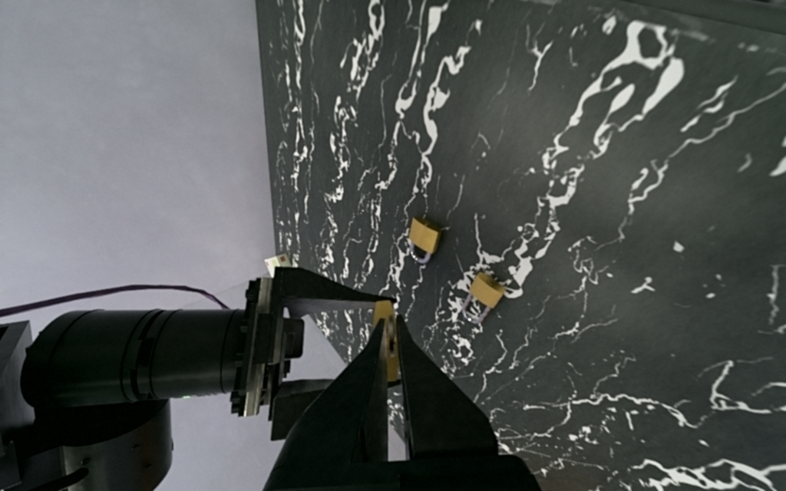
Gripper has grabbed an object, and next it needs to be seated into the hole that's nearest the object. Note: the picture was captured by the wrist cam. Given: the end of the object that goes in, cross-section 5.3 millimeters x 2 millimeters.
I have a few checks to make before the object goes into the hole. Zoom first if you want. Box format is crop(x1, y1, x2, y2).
crop(350, 280, 450, 380)
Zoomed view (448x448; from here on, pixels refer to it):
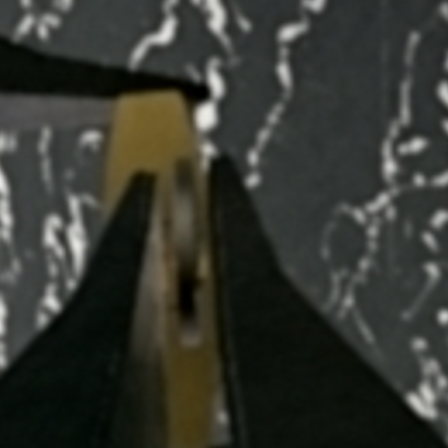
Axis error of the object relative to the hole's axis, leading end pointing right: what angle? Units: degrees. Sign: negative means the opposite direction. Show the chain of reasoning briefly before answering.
Leading end at (198, 261)
30 mm back along its center line: (188, 253)
If it were straight, that would be at (185, 246)
The difference has a component of 3.1 px right
At about 8.94 px/mm, that's 3.1 / 8.94 = 0.3 mm
Its back end leans asin(0.3 / 30) = 1° that way, so its leading end points left
So: -1
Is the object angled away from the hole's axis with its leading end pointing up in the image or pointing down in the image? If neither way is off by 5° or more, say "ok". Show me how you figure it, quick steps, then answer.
Leading end at (198, 261)
30 mm back along its center line: (188, 253)
If it were straight, that would be at (185, 246)
The difference has a component of 6.9 px down in the image
At about 9.42 px/mm, that's 6.9 / 9.42 = 0.7 mm
Its back end leans asin(0.7 / 30) = 1° that way, so its leading end points up in the image
So: ok
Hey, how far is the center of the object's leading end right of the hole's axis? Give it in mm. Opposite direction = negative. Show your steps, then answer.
Leading end at (198, 261), hole at (160, 265)
Gap along the axis ≈ 3.6 mm
Pushed straight in, it lands at (199, 262)
Its miss has a component of 39.2 px right
Scale that way ≈ 7.27 px/mm
Offset = 39.2 / 7.27 = 5.4 mm
So: +5.4
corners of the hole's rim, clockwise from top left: (150, 242), (167, 240), (171, 288), (154, 290)
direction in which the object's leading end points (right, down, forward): [0.04, 0.35, 0.94]
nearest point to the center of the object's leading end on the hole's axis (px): (158, 264)
